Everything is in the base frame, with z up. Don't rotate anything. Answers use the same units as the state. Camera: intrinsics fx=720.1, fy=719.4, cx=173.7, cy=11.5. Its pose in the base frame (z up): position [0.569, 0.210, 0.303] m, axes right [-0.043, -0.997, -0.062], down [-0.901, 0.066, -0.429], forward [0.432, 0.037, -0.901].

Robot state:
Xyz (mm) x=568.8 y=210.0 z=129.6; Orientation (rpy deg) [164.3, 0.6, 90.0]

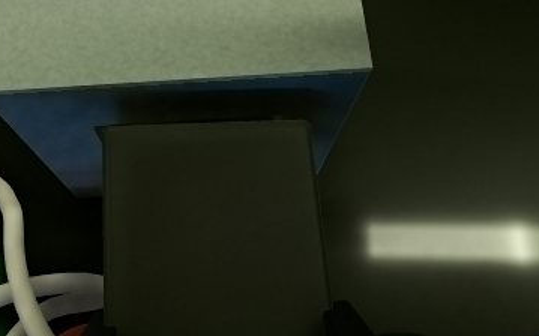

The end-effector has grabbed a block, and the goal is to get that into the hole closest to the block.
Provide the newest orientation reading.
[164.3, 0.6, 90.0]
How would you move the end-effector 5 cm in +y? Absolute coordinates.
x=568.8 y=260.0 z=129.6
